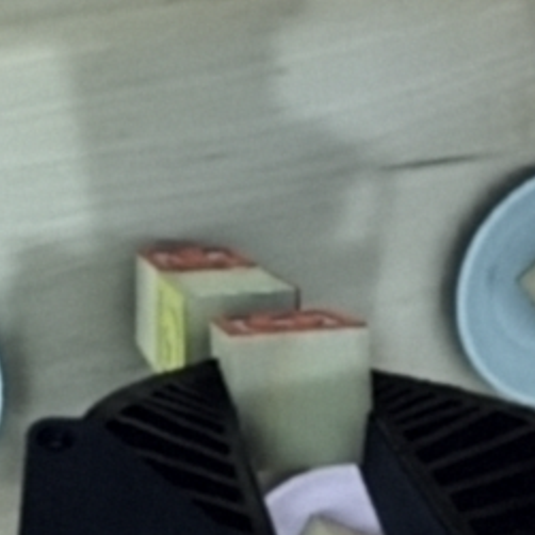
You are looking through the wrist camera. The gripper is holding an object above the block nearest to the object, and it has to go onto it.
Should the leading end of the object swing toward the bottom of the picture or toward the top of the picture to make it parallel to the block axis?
up
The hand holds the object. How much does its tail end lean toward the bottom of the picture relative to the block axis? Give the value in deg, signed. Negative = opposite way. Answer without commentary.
-7
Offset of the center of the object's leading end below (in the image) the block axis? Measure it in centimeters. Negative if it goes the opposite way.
0.5
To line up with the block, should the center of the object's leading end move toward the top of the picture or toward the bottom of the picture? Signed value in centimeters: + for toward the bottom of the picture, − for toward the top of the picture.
-0.5
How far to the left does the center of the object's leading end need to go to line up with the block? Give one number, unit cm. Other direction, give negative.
0.6
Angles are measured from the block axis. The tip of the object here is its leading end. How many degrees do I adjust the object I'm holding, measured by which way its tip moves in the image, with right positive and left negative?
-7°
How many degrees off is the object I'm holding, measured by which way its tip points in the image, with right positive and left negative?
7°
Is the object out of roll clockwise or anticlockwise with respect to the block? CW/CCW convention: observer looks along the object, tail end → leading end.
anticlockwise
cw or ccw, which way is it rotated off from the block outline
ccw
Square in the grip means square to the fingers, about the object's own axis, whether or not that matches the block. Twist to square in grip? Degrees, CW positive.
+6°
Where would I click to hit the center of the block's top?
(241, 348)
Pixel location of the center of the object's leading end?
(272, 374)
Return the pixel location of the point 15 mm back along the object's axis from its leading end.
(287, 386)
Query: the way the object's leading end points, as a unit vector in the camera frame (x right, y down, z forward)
[0.01, -0.11, 0.99]
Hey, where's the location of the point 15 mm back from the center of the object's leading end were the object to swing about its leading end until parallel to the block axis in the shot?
(295, 394)
